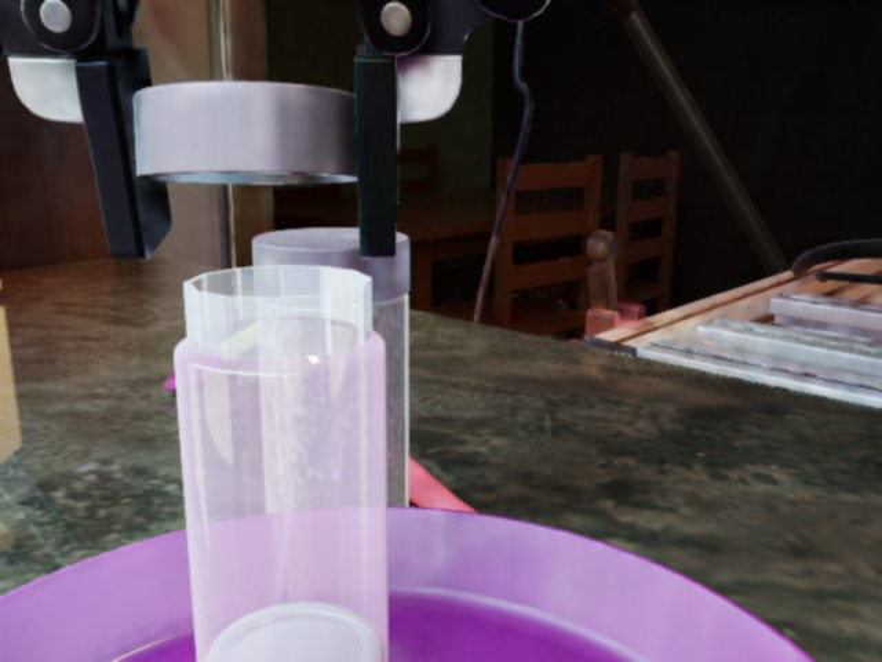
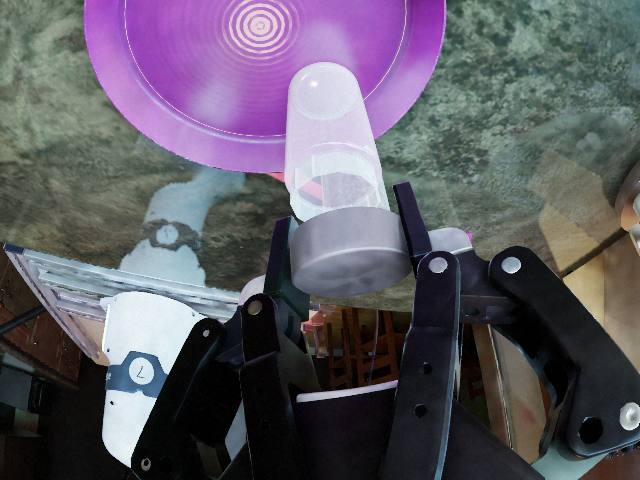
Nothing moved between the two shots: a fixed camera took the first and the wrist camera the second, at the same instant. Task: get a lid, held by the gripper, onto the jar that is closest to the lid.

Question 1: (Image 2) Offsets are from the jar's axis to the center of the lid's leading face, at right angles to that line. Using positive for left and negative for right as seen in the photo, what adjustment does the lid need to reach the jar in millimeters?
+3 mm
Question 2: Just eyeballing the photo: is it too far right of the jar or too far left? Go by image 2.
It's too far right.
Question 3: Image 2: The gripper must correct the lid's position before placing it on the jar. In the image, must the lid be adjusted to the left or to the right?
To the left
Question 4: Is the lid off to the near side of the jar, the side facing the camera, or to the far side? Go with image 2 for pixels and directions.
near
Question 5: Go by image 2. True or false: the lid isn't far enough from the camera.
True
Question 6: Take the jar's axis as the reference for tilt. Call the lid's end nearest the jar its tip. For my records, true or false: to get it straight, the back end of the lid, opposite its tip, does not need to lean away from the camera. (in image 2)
True
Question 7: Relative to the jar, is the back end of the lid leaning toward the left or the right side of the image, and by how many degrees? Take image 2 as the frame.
Toward the right side, 2 degrees
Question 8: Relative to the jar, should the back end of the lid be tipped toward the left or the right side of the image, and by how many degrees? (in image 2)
Toward the left side, 2 degrees
